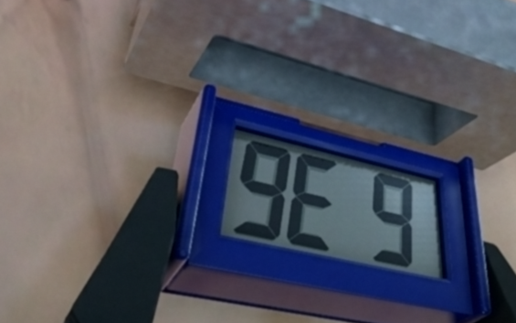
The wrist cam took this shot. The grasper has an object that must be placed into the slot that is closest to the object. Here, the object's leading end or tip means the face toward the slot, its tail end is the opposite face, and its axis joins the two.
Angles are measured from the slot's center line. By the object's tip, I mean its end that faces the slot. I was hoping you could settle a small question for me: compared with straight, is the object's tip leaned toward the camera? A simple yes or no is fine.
No
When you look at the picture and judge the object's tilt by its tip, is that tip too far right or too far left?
The tip is too far left.
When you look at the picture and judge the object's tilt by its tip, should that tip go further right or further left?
The tip should go further right.
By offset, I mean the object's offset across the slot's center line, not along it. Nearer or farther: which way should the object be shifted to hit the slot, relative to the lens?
Farther
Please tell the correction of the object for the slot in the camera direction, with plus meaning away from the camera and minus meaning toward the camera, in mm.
+2 mm
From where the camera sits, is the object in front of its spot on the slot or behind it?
in front
